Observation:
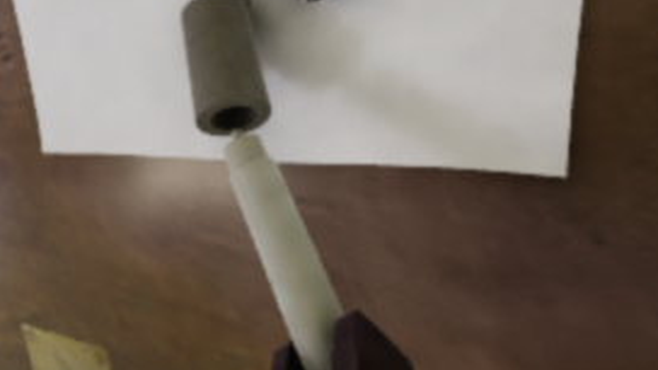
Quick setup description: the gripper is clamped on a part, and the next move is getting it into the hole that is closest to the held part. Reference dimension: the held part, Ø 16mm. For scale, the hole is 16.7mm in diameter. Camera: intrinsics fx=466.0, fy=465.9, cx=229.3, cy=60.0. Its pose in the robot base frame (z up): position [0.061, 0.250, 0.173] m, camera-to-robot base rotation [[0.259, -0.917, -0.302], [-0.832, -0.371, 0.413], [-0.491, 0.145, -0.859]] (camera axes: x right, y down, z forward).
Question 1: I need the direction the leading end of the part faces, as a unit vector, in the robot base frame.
[0.42, 0.80, -0.43]

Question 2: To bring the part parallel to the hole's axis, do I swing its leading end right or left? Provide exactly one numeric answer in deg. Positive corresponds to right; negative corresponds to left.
11

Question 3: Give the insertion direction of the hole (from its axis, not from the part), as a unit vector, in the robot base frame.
[0.52, 0.67, -0.53]

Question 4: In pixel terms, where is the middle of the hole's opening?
(233,118)

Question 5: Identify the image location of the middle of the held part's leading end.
(235,129)

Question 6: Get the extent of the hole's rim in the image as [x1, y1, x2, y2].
[210, 106, 257, 129]

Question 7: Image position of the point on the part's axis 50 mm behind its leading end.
(295,273)

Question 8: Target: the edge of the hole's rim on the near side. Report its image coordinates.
(231,106)

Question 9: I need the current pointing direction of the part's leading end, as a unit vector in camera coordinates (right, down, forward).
[-0.34, -0.75, 0.57]

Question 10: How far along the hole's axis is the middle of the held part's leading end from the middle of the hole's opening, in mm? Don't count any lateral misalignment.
3.2 mm

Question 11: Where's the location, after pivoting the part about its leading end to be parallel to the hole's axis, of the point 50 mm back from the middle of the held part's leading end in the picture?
(265,283)

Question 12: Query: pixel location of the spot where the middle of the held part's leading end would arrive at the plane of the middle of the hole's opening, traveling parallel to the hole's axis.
(233,121)
